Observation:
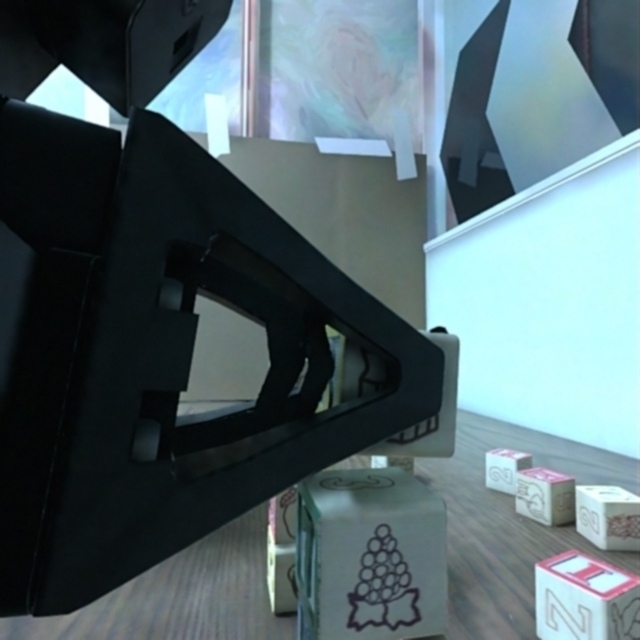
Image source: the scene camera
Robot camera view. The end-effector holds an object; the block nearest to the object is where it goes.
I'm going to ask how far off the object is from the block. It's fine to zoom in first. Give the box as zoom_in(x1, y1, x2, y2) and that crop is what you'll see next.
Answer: zoom_in(200, 310, 490, 600)
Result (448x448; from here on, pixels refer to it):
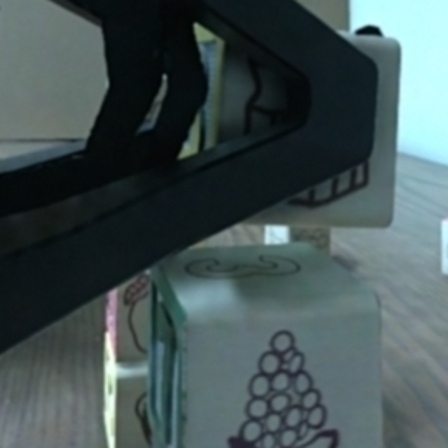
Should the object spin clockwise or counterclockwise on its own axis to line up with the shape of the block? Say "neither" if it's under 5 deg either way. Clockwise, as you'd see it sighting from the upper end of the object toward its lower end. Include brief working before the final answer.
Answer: Across its lower end, its midline runs from (180,206) to (345,212)
Matched to the block, that would run from (179,205) to (347,213)
So it's rolled about 3° counterclockwise
Final answer: neither
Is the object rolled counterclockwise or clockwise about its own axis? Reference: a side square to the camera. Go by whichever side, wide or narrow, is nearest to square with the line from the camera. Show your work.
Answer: Across its lower end, its midline runs from (180,206) to (345,212)
Square to the camera, that would run from (178,199) to (356,219)
So it's rolled about 23° counterclockwise
Final answer: Counterclockwise
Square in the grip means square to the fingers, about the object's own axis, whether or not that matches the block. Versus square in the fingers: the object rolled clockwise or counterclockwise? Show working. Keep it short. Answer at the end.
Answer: Across its lower end, its midline runs from (180,206) to (345,212)
Square in the fingers, that would run from (184,209) to (338,209)
So it's rolled about 8° clockwise
Final answer: Clockwise
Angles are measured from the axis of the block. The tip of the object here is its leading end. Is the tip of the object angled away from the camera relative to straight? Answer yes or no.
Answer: no
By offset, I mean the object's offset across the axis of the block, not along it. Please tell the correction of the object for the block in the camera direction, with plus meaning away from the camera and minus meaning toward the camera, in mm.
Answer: -1.4 mm
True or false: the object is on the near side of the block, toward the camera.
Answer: False
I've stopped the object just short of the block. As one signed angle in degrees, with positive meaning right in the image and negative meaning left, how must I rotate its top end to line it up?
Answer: -4°
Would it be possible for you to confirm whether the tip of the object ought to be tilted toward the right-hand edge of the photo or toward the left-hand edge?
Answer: It ought to be tilted toward the right-hand edge.
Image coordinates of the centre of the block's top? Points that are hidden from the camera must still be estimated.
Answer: (253,267)
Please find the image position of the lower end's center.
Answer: (265,209)
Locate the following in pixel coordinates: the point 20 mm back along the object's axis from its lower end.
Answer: (274,90)
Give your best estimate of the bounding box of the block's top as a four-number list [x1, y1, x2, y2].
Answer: [148, 238, 382, 308]
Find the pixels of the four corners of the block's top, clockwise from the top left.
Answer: (148,247), (305,238), (382,293), (181,308)
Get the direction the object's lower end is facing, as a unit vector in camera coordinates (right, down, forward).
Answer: [-0.08, 0.99, -0.10]
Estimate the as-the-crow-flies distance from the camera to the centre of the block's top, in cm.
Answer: 11.7 cm
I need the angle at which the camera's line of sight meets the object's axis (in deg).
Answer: 80 deg
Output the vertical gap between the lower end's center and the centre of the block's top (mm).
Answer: 9.3 mm
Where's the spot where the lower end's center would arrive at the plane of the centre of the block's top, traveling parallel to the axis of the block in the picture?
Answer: (265,265)
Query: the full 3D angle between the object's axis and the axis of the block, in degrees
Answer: 5 deg
